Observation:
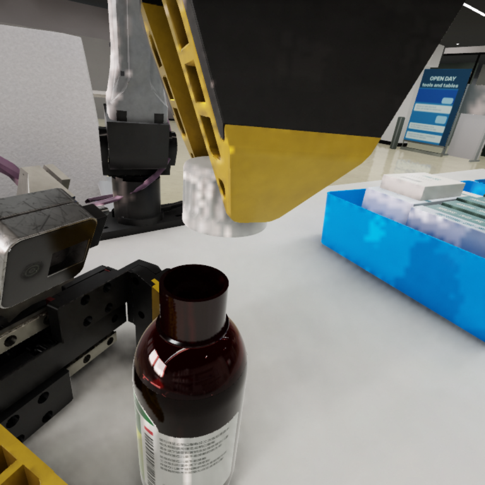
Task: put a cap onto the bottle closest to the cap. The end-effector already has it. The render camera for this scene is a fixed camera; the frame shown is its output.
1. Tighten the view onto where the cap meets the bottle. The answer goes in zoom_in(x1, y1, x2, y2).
zoom_in(120, 160, 320, 360)
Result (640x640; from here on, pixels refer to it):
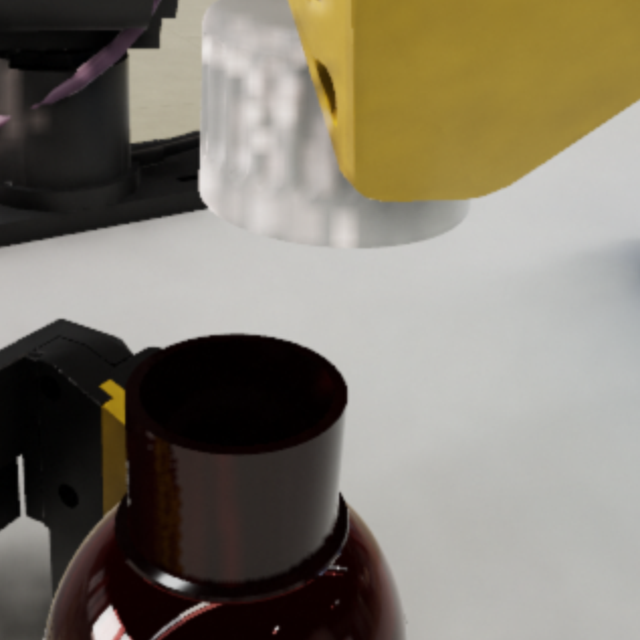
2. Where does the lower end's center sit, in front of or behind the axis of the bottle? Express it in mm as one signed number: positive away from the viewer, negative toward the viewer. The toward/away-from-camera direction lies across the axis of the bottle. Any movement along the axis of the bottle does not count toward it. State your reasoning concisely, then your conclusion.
Lower end at [336, 193], bottle at [238, 388]
Gap along the axis ≈ 23.5 mm
Pushed straight on, it lands at [322, 374]
Its miss has a component of 17.6 px away from the viewer
Scale that way ≈ 4.54 px/mm
Offset = 17.6 / 4.54 = 3.9 mm
=> 3.9
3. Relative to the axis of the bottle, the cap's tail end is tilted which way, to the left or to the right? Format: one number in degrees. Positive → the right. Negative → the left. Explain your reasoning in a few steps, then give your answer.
Lower end at [336, 193]
10 mm back along its center line: [341, 106]
If it were straight, that would be at [342, 106]
The difference has a component of 0.7 px to the left
At about 9.38 px/mm, that's 0.7 / 9.38 = 0.1 mm
Its tail end leans asin(0.1 / 10) = 1° that way, so its lower end points to the right
=> -1
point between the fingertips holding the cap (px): [370, 146]
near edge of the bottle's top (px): [229, 455]
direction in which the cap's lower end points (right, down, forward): [-0.08, 0.90, 0.42]
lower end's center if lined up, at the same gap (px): [244, 201]
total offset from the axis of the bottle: 10.6 mm
